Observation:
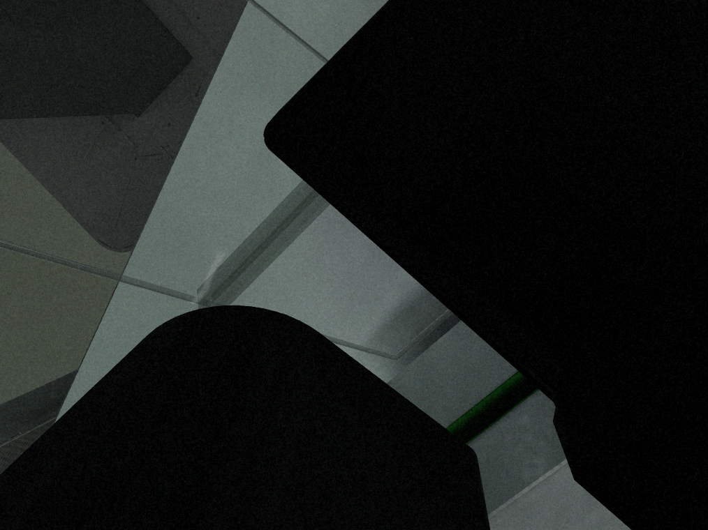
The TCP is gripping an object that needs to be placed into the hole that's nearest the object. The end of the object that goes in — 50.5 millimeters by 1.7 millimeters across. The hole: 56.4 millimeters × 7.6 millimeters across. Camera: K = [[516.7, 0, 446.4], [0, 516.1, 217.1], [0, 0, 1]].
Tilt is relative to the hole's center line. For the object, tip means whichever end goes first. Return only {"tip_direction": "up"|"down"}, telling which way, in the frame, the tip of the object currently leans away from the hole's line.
{"tip_direction": "up"}
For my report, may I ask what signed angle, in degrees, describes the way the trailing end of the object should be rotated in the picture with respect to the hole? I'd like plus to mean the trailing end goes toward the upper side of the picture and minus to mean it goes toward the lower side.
+9°
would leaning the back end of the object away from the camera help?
yes
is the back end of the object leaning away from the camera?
no
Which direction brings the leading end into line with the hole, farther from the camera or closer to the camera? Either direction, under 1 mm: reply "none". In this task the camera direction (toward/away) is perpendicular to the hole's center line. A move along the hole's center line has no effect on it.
Farther
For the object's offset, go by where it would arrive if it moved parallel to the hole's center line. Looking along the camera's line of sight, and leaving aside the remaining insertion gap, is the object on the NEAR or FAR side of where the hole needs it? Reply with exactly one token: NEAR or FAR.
NEAR
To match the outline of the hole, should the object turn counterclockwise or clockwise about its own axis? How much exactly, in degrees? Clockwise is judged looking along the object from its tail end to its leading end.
0°
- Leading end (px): (465, 299)
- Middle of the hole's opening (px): (453, 437)
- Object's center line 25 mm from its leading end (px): (400, 267)
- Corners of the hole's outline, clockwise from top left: (378, 482), (530, 363), (539, 386), (381, 508)
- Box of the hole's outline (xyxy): [378, 363, 539, 508]
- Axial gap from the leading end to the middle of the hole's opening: 22.5 mm
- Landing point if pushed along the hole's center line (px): (519, 339)
